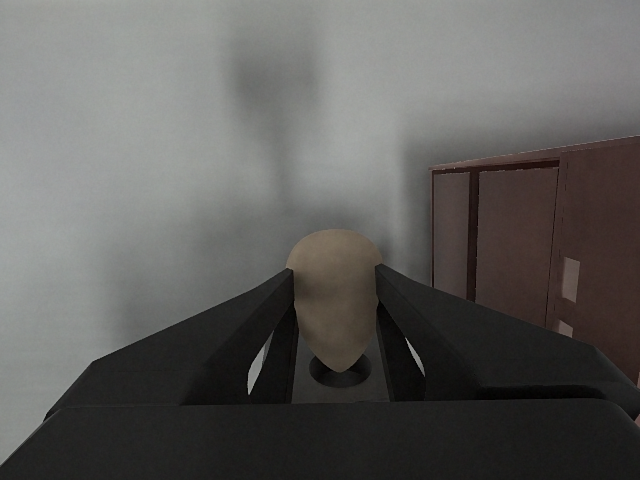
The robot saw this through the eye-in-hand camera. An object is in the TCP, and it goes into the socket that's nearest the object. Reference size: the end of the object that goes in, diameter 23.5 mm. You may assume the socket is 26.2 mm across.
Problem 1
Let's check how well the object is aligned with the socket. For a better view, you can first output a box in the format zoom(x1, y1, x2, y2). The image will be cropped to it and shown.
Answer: zoom(180, 150, 510, 480)
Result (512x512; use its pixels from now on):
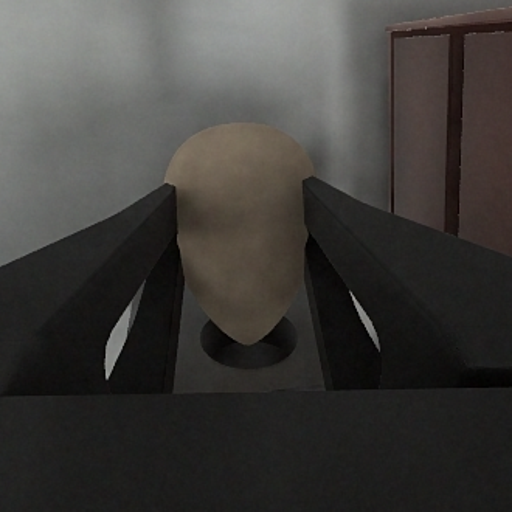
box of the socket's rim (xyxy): [200, 306, 297, 369]
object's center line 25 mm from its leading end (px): (243, 247)
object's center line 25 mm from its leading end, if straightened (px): (243, 254)
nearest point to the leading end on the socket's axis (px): (248, 330)
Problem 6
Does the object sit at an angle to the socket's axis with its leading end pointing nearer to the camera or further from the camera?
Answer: nearer
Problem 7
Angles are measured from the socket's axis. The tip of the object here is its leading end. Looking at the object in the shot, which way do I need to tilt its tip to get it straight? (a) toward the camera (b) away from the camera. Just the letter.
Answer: b
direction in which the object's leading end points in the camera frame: [0.05, 1.00, 0.02]
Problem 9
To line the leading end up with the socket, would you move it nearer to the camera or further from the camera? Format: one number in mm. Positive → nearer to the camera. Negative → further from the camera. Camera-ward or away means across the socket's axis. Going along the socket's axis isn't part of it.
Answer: -5.6
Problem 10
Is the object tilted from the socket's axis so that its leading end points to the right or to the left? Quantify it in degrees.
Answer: 0°
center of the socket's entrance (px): (248, 334)
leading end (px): (247, 344)
